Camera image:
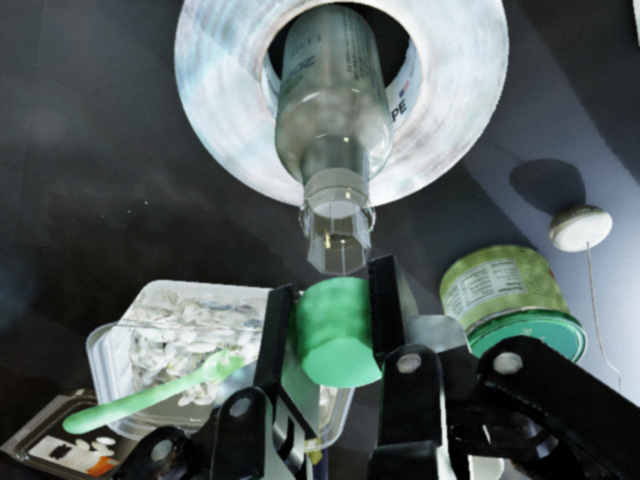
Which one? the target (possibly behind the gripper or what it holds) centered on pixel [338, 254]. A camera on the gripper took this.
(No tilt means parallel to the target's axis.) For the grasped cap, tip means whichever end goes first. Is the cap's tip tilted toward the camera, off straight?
Yes.

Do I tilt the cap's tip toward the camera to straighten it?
No.

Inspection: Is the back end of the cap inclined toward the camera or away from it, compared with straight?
The back end is inclined 2.7° away from the camera.

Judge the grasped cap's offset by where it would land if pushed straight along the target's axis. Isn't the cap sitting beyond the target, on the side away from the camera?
No

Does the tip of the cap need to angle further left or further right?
Further right
